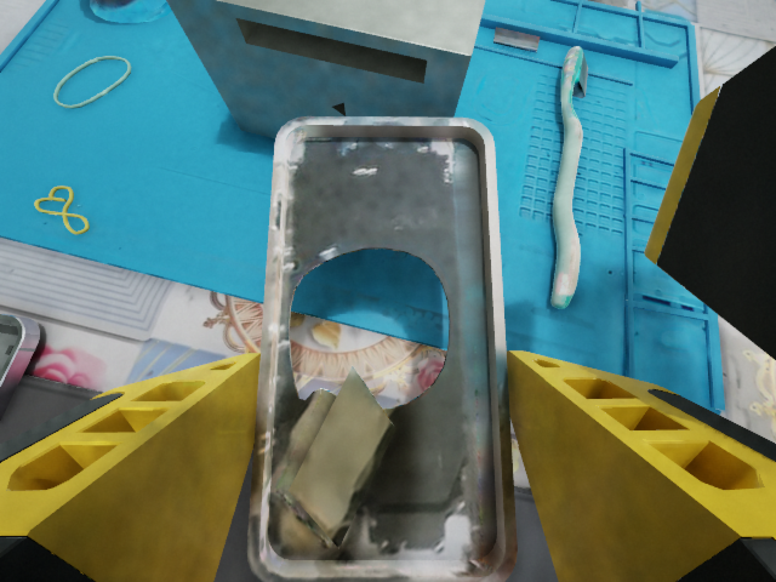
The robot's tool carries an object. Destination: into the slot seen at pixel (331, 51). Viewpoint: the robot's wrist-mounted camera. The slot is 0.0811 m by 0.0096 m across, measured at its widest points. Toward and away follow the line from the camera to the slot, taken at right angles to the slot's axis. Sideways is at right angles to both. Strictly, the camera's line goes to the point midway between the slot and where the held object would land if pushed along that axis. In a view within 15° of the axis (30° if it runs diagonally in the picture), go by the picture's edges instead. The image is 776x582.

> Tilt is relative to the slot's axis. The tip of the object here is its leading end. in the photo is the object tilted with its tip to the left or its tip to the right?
left
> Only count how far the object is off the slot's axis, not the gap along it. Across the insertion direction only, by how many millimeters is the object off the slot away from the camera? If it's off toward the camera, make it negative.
-13.9 mm
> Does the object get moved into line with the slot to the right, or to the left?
left
